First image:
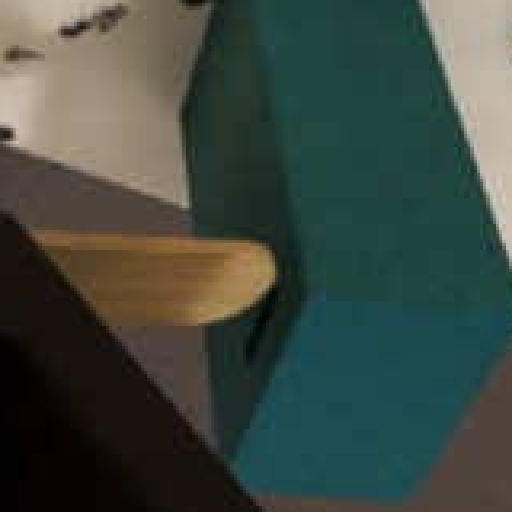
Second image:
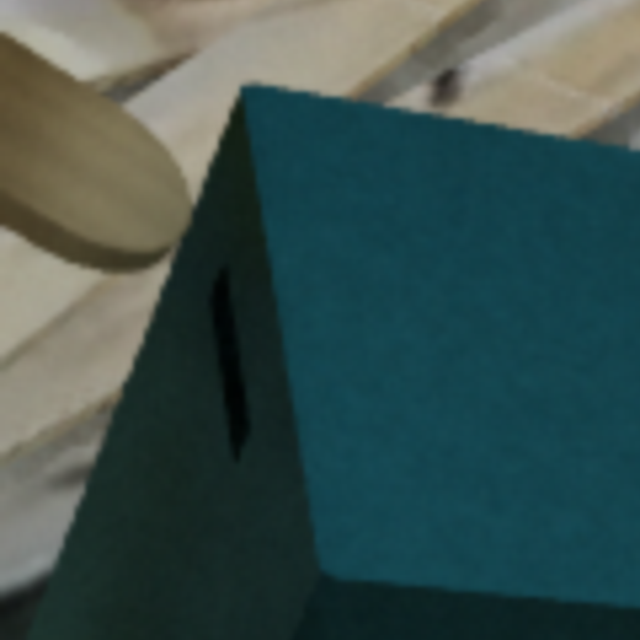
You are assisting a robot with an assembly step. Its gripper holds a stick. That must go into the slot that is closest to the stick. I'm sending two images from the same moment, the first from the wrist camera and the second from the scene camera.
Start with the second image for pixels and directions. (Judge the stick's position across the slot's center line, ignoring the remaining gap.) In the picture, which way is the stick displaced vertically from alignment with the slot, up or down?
Up
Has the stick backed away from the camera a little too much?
Yes
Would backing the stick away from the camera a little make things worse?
Yes
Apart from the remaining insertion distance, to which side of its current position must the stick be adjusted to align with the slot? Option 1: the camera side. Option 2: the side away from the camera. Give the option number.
1
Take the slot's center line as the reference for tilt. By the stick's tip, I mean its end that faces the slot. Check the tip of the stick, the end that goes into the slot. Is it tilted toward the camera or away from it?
Toward the camera
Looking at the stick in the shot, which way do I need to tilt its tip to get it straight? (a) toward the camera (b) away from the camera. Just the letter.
b
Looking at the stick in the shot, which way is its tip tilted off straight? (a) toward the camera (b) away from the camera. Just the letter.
a
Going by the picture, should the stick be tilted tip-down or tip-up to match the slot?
tip-up
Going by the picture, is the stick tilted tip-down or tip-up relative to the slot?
tip-down
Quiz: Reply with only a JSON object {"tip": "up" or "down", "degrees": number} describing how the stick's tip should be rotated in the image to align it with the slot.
{"tip": "up", "degrees": 24}
